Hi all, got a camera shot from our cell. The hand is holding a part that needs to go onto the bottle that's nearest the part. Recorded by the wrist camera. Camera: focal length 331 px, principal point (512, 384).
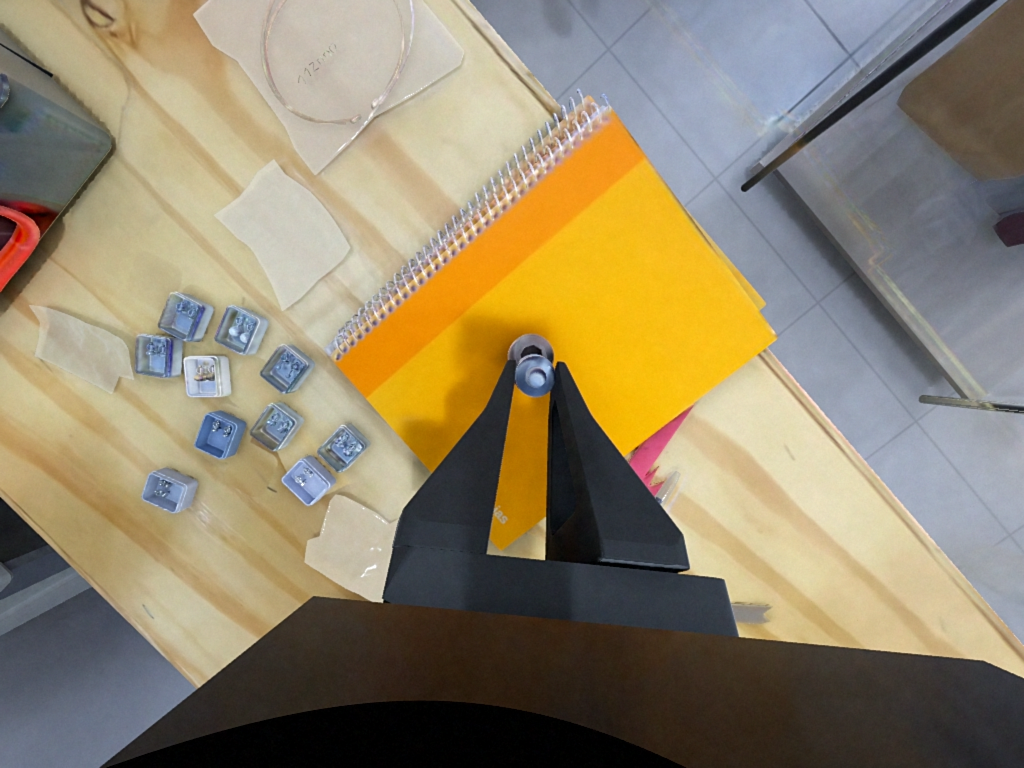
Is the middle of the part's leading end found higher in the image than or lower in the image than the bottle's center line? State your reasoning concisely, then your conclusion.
Leading end at (534, 375), bottle at (531, 356)
Gap along the axis ≈ 1.8 mm
Pushed straight on, it lands at (534, 374)
Its miss has a component of 18.3 px down in the image
Scale that way ≈ 2.4 px/mm
Offset = 18.3 / 2.4 = 7.6 mm
Answer: lower

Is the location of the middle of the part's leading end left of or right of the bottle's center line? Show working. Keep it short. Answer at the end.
Leading end at (534, 375), bottle at (531, 356)
Gap along the axis ≈ 1.8 mm
Pushed straight on, it lands at (534, 374)
Its miss has a component of 2.1 px right
Scale that way ≈ 2.4 px/mm
Offset = 2.1 / 2.4 = 0.9 mm
Answer: right

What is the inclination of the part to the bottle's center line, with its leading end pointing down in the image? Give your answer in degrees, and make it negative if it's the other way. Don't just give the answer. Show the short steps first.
Leading end at (534, 375)
20 mm back along its center line: (537, 378)
If it were straight, that would be at (535, 379)
The difference has a component of 1.0 px up in the image
At about 2.83 px/mm, that's 1.0 / 2.83 = 0.4 mm
Its rear end leans asin(0.4 / 20) = 1° that way, so its leading end points down in the image
Answer: +1

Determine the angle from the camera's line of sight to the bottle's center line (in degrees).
1°
